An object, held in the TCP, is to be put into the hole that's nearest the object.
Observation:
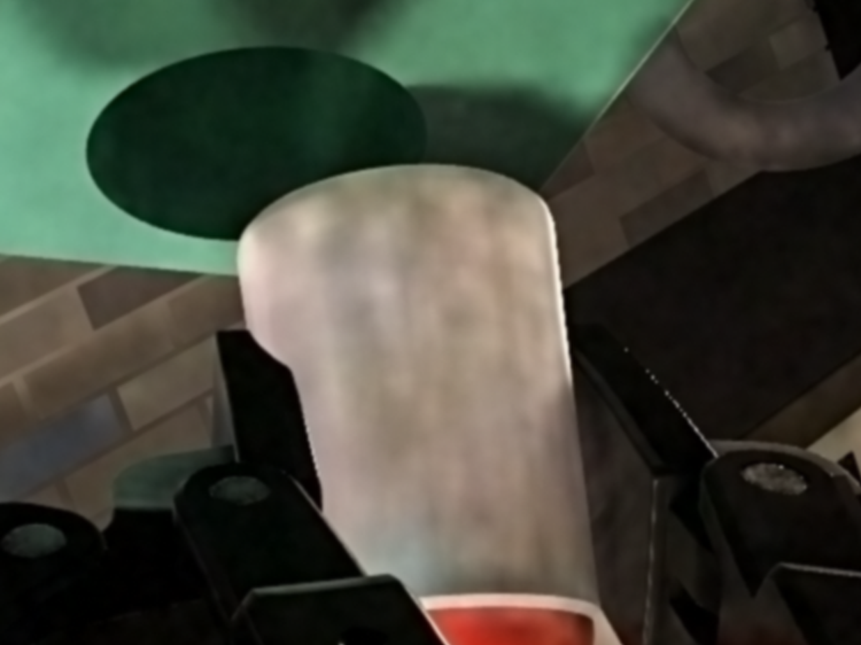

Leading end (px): [390, 227]
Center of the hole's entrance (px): [255, 152]
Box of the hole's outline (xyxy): [87, 47, 427, 240]
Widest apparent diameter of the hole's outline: 341 px
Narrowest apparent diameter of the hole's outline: 193 px
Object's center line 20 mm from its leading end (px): [411, 391]
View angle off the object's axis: 66 degrees
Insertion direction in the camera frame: [0.00, -0.83, 0.55]
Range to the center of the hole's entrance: 17.1 cm
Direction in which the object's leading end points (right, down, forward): [-0.03, -0.89, 0.45]
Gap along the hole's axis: 5.9 mm
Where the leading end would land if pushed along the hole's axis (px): [384, 184]
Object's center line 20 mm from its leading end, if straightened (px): [410, 383]
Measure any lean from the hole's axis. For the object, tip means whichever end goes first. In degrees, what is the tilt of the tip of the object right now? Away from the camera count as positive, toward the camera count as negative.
-7°
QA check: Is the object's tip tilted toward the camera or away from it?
The tip is tilted 7° toward the camera.
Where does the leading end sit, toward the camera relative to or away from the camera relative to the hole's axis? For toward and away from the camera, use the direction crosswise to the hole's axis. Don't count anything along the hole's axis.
Away
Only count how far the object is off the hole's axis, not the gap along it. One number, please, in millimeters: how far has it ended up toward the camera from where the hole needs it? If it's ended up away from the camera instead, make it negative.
-9.4 mm
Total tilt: 7 degrees
